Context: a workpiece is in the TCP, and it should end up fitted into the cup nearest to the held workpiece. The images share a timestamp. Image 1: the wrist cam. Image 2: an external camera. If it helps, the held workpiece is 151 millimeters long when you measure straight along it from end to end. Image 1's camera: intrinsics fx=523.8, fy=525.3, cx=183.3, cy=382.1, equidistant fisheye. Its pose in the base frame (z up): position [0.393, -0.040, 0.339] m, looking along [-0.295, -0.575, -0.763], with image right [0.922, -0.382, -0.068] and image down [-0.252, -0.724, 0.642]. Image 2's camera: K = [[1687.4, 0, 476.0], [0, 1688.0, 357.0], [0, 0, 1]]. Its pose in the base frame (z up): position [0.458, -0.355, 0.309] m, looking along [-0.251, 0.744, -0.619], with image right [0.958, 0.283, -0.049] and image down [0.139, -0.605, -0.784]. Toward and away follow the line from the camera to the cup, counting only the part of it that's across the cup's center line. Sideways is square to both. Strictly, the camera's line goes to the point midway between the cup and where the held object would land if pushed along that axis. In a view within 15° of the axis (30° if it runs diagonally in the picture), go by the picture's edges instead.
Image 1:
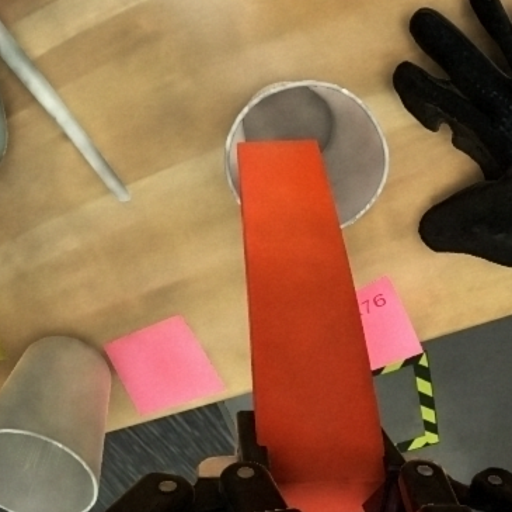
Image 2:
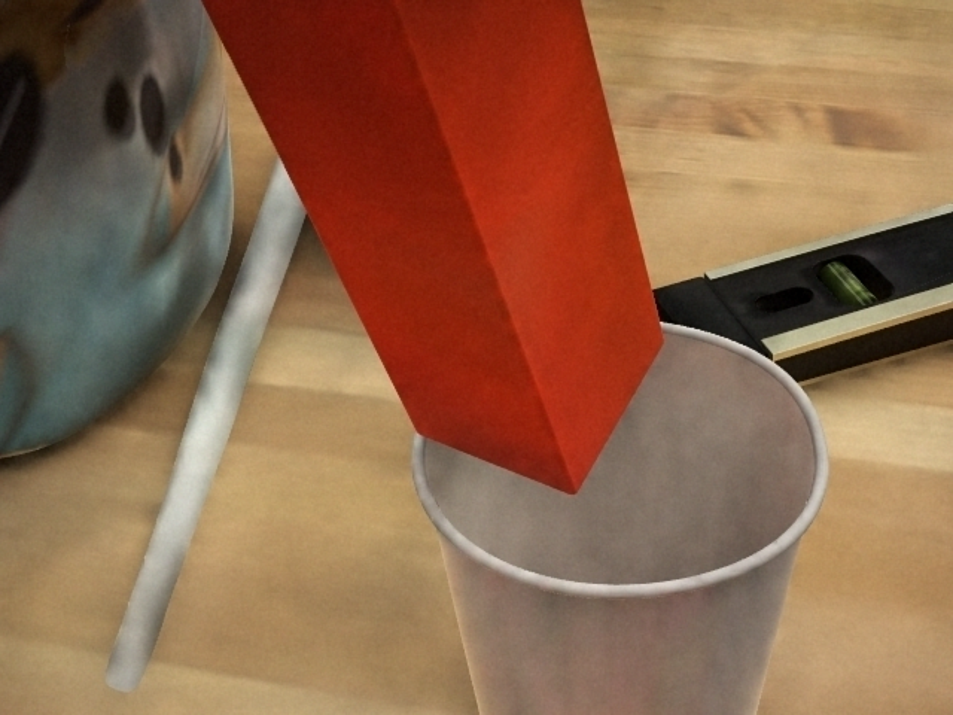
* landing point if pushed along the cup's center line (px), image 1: (275,167)
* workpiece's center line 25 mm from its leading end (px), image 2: (513,313)

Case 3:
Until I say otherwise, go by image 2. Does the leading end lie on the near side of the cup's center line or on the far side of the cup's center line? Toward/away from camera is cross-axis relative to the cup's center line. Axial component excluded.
far side
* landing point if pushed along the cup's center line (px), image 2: (542,421)
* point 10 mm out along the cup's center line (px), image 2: (619,402)
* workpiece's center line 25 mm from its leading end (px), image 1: (282,208)

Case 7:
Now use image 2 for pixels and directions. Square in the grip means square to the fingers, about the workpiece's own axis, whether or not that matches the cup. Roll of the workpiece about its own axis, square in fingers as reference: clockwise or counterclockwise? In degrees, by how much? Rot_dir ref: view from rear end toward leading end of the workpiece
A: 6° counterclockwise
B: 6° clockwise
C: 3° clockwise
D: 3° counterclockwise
A
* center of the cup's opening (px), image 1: (308,163)
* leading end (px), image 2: (541,388)
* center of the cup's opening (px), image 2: (619,442)
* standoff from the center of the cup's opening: 8.3 mm
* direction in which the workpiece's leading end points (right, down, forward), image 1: [0.02, -0.87, 0.50]
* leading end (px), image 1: (276,172)
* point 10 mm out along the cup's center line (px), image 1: (311,169)

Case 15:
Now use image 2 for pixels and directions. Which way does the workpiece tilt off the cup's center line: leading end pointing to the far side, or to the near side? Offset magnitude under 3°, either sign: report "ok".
far side

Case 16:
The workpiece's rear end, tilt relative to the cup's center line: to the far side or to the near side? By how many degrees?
18° to the near side

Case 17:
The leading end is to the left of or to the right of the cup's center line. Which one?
left

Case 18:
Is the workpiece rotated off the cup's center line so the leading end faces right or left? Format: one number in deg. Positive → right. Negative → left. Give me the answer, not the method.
10

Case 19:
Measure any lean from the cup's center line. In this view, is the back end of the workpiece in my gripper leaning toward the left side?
Yes

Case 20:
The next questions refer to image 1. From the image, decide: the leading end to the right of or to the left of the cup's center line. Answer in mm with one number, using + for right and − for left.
-15.6

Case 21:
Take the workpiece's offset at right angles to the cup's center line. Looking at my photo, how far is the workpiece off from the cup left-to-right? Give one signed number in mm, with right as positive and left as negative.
-15.6 mm
